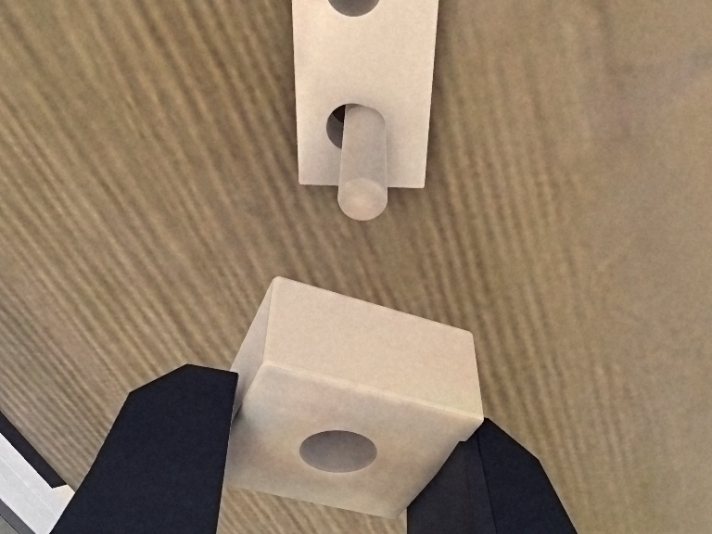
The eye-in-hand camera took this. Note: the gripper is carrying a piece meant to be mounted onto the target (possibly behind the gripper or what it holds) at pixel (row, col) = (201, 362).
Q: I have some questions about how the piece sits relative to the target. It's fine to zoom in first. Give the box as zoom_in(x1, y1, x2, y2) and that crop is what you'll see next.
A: zoom_in(80, 90, 520, 530)
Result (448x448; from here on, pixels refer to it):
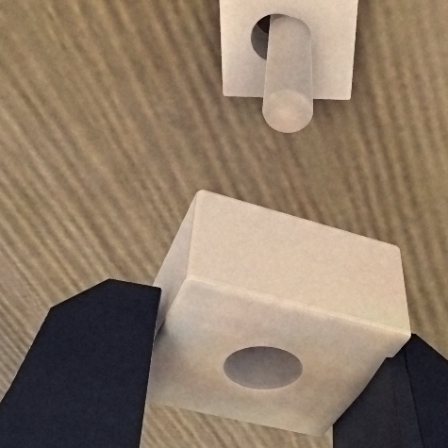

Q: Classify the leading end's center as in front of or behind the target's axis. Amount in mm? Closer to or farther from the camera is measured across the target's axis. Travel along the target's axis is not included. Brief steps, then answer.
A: Leading end at [265, 278], target at [287, 113]
Gap along the axis ≈ 35.9 mm
Pushed straight on, it lands at [272, 149]
Its miss has a component of 36.5 px away from the viewer
Scale that way ≈ 4.71 px/mm
Offset = 36.5 / 4.71 = 7.7 mm
Final answer: Behind, 7.7 mm

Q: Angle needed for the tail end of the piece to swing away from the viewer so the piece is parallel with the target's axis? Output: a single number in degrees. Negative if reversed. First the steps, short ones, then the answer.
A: If it were straight, the piece would be seen about 42° from end-on
It's seen about 52° from end-on
Its tail end leans 52 - 42 = 10° away from the viewer, so its leading end points toward the viewer
Final answer: -10

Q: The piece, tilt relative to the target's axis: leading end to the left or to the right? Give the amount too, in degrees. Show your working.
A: Leading end at [265, 278]
10 mm back along its center line: [263, 336]
If it were straight, that would be at [262, 328]
The difference has a component of 0.9 px to the right
At about 7.35 px/mm, that's 0.9 / 7.35 = 0.1 mm
Its tail end leans asin(0.1 / 10) = 1° that way, so its leading end points to the left
Final answer: Left, 1 degree

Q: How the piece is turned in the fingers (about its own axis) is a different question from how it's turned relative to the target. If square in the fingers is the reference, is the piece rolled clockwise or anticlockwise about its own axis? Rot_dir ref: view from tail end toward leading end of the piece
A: Clockwise

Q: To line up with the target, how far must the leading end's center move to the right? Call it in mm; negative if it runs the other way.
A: 2.6

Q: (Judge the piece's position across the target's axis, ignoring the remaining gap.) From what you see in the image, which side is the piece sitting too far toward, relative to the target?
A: The left

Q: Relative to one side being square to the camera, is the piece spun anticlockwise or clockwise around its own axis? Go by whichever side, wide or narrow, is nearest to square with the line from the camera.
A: Clockwise
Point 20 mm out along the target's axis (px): [286, 175]
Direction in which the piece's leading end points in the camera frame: [0.01, -0.70, 0.72]
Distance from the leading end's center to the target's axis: 8.2 mm
